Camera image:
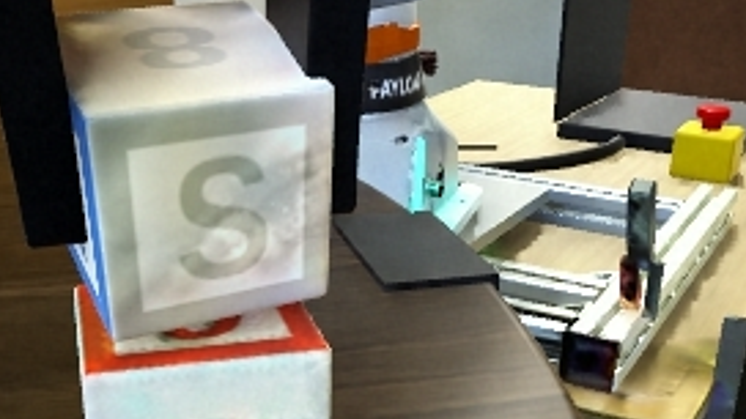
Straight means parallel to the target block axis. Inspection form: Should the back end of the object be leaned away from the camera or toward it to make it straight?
The back end should be leaned 14° away from the camera.
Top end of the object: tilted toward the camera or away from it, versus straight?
Toward
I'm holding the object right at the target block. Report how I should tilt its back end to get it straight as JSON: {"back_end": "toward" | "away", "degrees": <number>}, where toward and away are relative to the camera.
{"back_end": "away", "degrees": 14}
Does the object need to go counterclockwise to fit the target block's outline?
No
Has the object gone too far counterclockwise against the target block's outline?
Yes
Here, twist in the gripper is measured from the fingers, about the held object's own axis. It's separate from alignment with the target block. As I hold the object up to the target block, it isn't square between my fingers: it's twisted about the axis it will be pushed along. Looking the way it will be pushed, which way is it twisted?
Counterclockwise
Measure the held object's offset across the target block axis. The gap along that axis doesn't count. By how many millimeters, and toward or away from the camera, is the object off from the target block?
8 mm away from the camera.
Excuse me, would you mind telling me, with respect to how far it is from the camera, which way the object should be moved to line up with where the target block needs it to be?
Nearer the camera
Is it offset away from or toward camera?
Away
